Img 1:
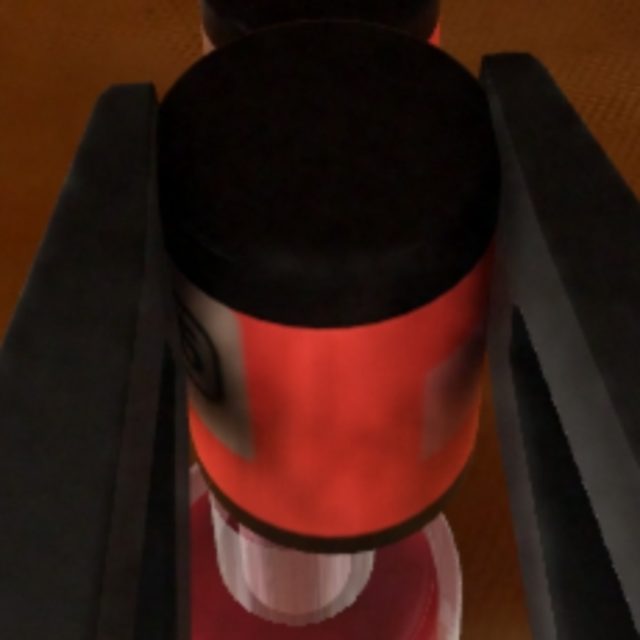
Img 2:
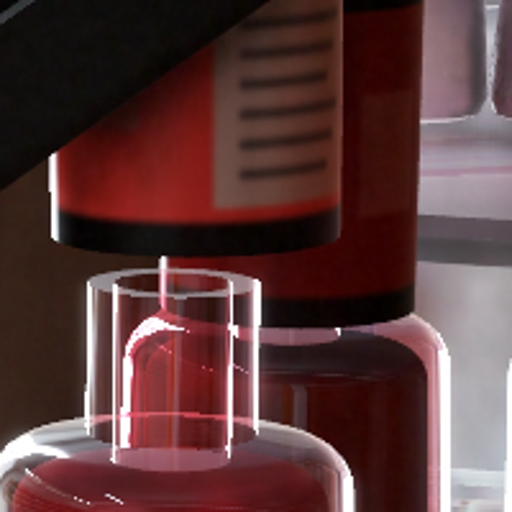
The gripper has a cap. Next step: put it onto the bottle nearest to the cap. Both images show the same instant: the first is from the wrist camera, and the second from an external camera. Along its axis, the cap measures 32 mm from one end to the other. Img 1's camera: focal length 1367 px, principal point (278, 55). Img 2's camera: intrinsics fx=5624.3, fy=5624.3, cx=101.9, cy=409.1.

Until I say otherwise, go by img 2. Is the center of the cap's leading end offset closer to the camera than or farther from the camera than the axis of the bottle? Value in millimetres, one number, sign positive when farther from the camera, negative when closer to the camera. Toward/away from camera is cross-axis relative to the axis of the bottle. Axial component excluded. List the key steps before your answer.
Img 2: bottom at (195, 234), bottle at (173, 283)
Img 1: bottom at (333, 422), bottle at (291, 472)
Let g be the gap along the axis, d the offset away from img 2's camera, and s the offset to the right in img 2
s ≈ 1.6 mm
In img 2 it looks 3.7 mm out along the axis: 0.98 g + 0.17 d = 3.7
In img 1 it looks 3.4 mm across the axis (right is positive): -1.0 d + 0.05 s = 3.4
Solving: g = 4.4 mm, d = -3.3 mm
Answer: -3.3

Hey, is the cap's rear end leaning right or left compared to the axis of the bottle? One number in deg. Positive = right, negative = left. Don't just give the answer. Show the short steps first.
Bottom at (195, 234)
10 mm back along its center line: (195, 101)
If it were straight, that would be at (197, 101)
The difference has a component of 2.3 px left
At about 13.45 px/mm, that's 2.3 / 13.45 = 0.2 mm
Its rear end leans asin(0.2 / 10) = 1° that way, so its bottom points right
Answer: -1
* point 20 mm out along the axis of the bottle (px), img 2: (177, 19)
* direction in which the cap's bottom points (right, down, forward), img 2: [0.01, 0.98, 0.19]
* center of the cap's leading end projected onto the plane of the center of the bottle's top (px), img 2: (195, 291)
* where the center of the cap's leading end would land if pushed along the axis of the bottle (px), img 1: (334, 454)

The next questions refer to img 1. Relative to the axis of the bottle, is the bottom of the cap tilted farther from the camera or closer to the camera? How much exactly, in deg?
farther, 1 degree
